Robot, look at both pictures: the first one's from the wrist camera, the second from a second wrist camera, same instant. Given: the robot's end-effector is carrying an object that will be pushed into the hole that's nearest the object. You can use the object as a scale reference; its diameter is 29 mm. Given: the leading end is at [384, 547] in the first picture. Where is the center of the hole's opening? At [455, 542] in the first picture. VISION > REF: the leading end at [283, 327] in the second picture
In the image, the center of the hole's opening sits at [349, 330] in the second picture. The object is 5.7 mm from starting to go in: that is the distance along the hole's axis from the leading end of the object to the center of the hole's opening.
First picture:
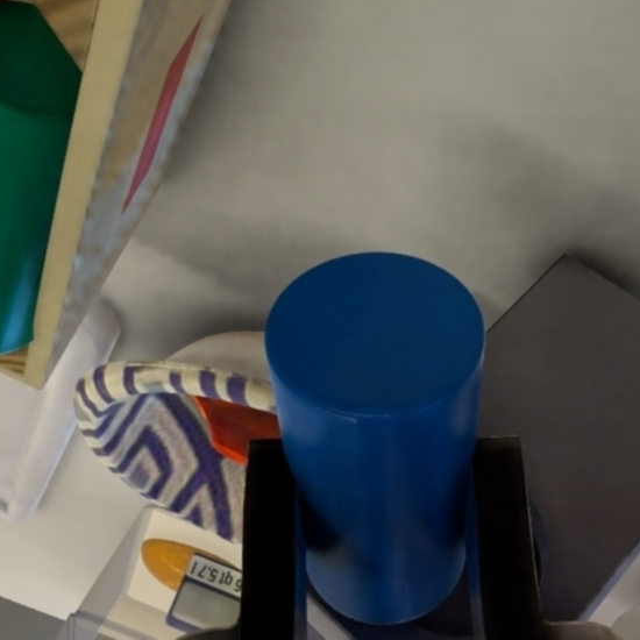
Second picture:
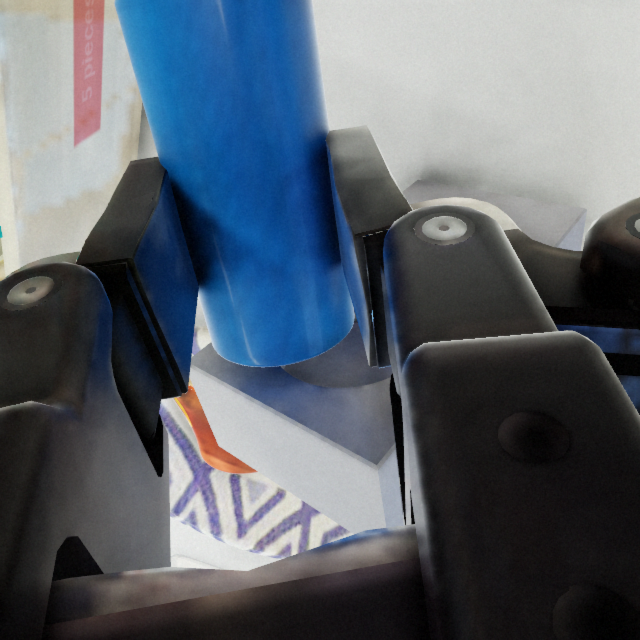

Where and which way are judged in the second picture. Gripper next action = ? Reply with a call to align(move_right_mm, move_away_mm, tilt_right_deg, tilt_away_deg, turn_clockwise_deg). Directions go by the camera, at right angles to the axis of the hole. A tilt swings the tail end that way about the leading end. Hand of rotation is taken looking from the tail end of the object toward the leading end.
align(13.3, 1.9, -2, -9, 0)
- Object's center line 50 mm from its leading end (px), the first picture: [376, 372]
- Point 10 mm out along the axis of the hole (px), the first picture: [457, 523]
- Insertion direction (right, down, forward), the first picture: [0.06, 0.56, 0.82]
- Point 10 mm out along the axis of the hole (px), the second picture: [343, 291]
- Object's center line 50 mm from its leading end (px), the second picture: [226, 56]
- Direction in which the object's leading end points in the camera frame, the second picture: [0.15, 0.86, 0.48]
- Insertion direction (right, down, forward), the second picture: [0.16, 0.78, 0.61]
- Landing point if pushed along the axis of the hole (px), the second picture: [289, 348]
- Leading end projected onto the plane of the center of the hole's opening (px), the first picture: [385, 558]
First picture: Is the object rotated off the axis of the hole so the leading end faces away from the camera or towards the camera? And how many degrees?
Towards, 9 degrees
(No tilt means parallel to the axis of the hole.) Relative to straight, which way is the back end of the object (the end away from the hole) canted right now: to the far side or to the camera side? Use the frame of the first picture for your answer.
Far side
